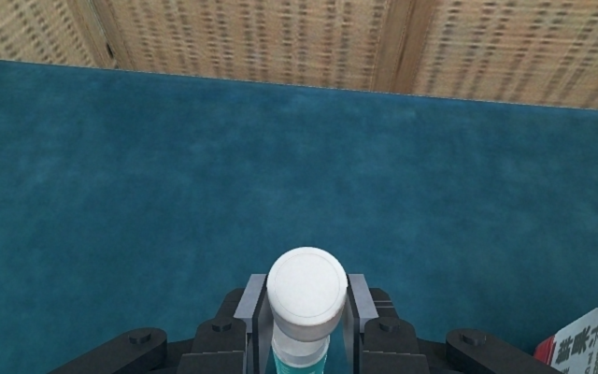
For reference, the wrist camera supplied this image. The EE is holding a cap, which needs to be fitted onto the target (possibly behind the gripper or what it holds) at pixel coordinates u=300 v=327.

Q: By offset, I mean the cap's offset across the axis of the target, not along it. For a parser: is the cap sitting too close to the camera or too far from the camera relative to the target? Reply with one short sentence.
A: It is too far from the camera.

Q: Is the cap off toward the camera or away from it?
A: away

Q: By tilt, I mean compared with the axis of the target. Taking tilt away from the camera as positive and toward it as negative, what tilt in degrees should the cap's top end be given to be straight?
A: +4°

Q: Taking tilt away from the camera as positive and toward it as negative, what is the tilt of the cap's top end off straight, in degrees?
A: -4°

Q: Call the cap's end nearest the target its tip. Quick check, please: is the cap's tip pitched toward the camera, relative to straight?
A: No

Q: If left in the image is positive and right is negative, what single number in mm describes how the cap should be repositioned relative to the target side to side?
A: +3 mm

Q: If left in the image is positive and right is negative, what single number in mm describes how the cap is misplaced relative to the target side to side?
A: -3 mm

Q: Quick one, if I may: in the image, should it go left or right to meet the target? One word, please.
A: left
